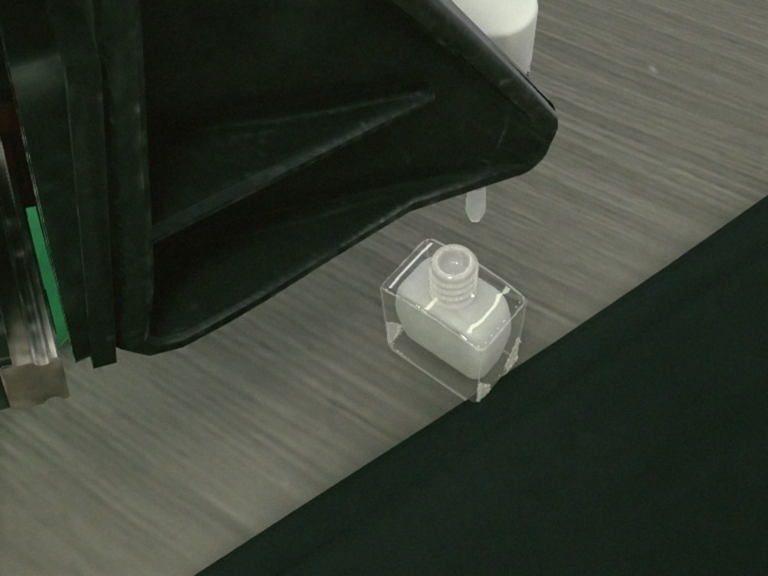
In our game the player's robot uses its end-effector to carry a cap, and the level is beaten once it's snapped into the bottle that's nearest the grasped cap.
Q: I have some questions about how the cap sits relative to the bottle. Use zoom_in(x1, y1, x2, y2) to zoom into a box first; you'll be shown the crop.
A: zoom_in(400, 160, 550, 310)
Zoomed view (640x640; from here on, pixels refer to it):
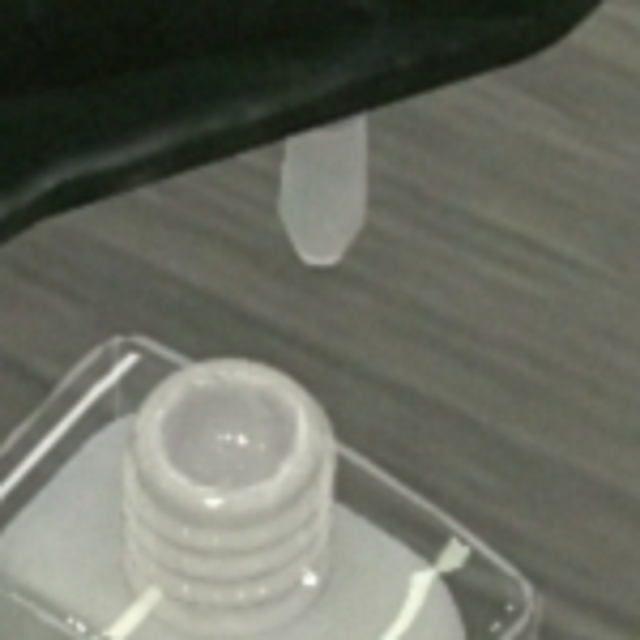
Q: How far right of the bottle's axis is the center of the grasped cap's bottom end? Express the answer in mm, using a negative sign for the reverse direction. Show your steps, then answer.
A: Lower end at (319, 249), bottle at (228, 430)
Gap along the axis ≈ 18.3 mm
Pushed straight in, it lands at (308, 456)
Its miss has a component of 81.0 px right
Scale that way ≈ 18.31 px/mm
Offset = 81.0 / 18.31 = 4.4 mm
Answer: 4.4
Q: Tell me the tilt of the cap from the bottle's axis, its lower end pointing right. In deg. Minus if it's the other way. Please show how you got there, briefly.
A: Lower end at (319, 249)
10 mm back along its center line: (327, 123)
If it were straight, that would be at (325, 121)
The difference has a component of 2.2 px right
At about 20.72 px/mm, that's 2.2 / 20.72 = 0.1 mm
Its back end leans asin(0.1 / 10) = 1° that way, so its lower end points left
Answer: -1
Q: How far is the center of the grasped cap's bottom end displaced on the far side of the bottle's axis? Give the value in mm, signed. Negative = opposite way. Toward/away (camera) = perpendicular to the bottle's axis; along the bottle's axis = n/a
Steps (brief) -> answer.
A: Lower end at (319, 249), bottle at (228, 430)
Gap along the axis ≈ 18.3 mm
Pushed straight in, it lands at (308, 456)
Its miss has a component of 23.3 px closer to the camera
Scale that way ≈ 14.9 px/mm
Offset = 23.3 / 14.9 = 1.6 mm
Answer: -1.6
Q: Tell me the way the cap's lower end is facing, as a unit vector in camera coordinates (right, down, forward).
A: [0.04, 0.55, 0.84]
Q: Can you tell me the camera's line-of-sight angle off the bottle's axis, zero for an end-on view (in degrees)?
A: 35 degrees
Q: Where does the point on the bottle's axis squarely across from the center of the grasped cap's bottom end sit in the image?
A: (232, 222)
